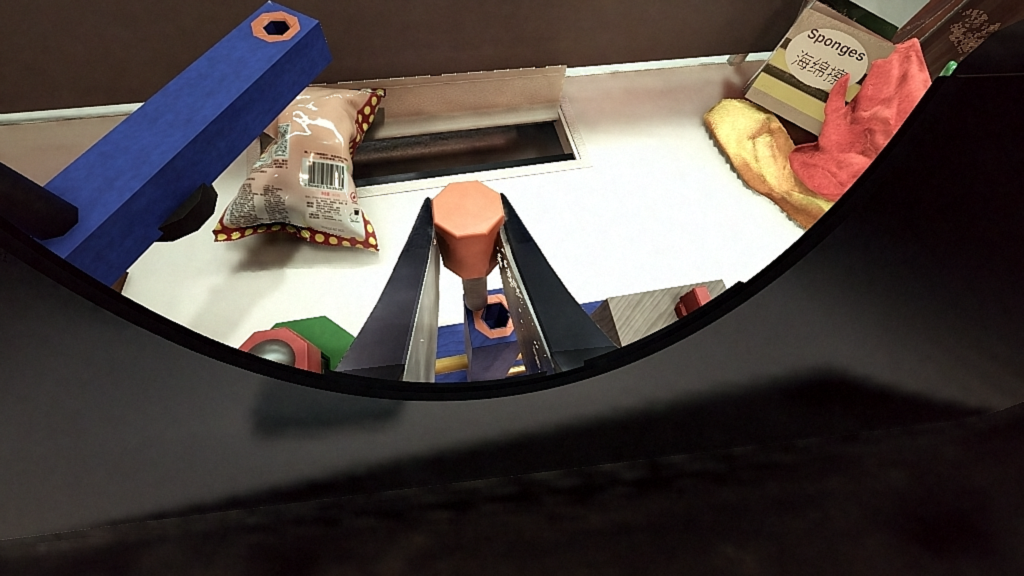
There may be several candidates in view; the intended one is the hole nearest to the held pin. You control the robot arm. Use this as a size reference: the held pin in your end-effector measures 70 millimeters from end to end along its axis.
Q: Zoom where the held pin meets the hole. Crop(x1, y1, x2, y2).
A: crop(400, 250, 520, 370)
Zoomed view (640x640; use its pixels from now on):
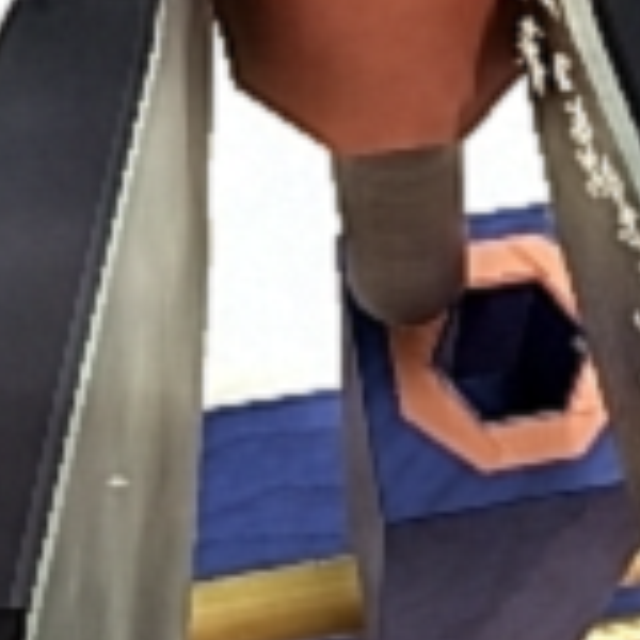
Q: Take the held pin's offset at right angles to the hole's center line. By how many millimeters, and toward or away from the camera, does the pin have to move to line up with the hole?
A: 3.4 mm toward the camera.
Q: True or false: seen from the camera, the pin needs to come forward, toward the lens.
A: True
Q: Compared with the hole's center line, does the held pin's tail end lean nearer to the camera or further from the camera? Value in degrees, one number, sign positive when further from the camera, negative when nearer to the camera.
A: 3.7
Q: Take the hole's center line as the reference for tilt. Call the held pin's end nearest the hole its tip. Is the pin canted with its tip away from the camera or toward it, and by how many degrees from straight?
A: Tip toward the camera, 3.7°
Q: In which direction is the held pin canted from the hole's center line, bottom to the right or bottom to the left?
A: Right
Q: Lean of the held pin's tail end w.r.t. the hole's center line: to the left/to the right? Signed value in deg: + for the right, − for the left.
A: -4.1
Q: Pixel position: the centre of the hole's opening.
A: (511, 349)
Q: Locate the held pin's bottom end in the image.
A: (410, 294)
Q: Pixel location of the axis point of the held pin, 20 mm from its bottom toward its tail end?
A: (400, 188)
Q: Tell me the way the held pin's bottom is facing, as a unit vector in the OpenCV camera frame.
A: [-0.05, 0.44, 0.90]
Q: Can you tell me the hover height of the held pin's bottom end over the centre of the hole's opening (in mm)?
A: 0.7
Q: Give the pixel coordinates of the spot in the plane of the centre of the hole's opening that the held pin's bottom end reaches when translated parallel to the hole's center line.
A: (410, 296)
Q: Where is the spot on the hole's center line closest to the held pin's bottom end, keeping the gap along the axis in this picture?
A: (512, 346)
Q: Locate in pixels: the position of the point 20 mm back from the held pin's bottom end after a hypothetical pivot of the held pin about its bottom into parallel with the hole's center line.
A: (416, 206)
